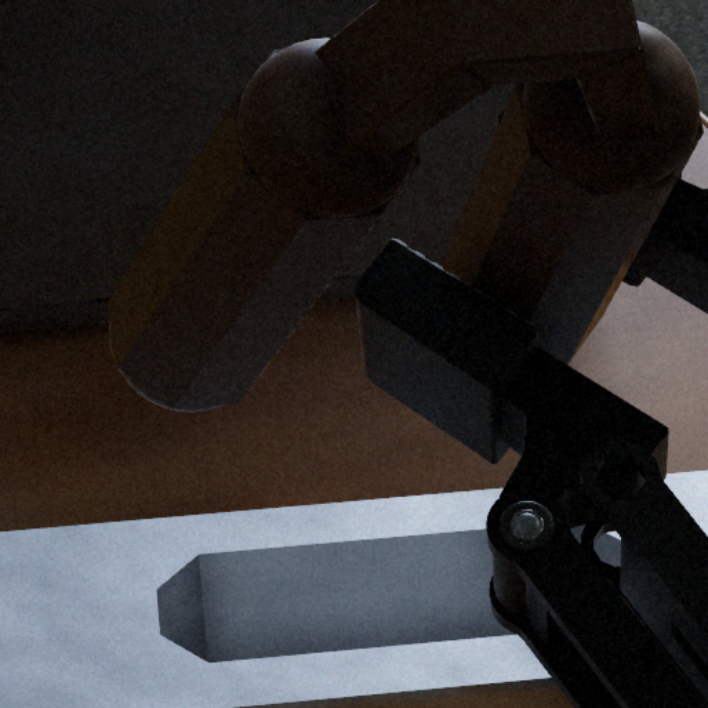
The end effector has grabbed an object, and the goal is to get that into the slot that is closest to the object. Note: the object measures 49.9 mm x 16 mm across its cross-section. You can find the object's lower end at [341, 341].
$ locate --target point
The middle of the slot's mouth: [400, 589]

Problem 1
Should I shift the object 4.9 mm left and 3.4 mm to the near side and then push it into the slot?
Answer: Not yet. That move goes the wrong way. Swing the object's back end 13° left and 33° to the far side, pivoting on its lower end. Turn it 8° clockwise, as seen from its back end. Move the object 4.9 mm right and 3.4 mm to the near side. Then push it straight in.
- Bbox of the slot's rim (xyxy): [156, 521, 643, 661]
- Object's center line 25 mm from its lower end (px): [393, 251]
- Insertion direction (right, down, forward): [-0.02, 0.76, 0.65]
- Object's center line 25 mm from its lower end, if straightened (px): [331, 137]
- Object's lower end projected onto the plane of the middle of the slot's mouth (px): [353, 571]
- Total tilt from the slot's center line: 35°
